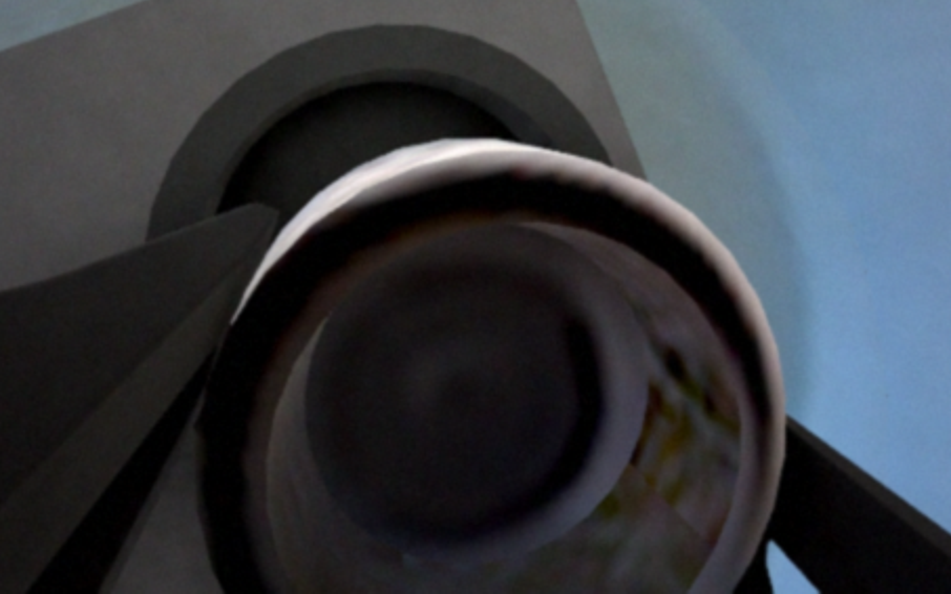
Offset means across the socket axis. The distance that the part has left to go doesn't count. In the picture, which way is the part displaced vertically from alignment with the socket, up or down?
Down
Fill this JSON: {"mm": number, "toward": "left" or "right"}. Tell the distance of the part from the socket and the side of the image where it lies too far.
{"mm": 6, "toward": "right"}
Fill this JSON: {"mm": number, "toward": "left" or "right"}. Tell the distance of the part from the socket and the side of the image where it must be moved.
{"mm": 6, "toward": "left"}
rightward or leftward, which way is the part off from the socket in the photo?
rightward
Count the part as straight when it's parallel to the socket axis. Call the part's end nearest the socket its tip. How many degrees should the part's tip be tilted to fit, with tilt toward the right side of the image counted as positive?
-3.5°
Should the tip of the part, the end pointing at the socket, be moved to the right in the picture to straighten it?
No
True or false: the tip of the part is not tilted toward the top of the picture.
False
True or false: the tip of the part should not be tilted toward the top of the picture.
True
